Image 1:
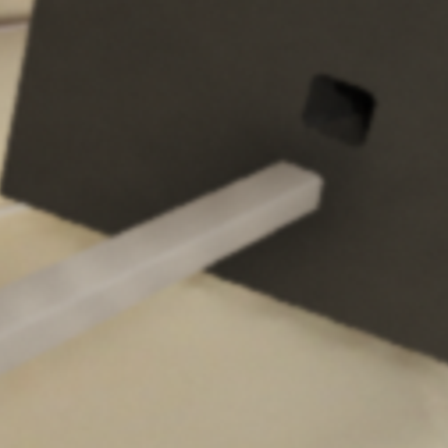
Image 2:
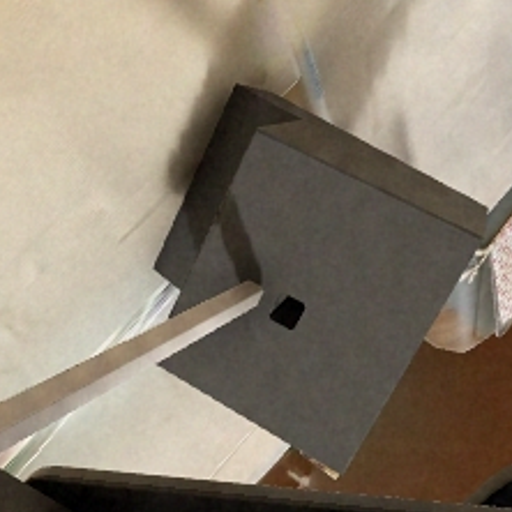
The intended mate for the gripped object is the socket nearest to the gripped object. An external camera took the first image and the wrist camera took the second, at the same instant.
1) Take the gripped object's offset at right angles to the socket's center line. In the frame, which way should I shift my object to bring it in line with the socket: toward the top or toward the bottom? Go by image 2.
bottom
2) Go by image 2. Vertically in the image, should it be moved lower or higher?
Lower
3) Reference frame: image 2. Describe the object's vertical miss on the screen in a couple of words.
Too far up
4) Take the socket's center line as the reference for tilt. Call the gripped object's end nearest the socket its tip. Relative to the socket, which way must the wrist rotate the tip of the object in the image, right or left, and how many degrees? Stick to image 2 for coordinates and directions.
Left, 5 degrees
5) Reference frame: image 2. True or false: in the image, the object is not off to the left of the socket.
False
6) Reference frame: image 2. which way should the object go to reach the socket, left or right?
right
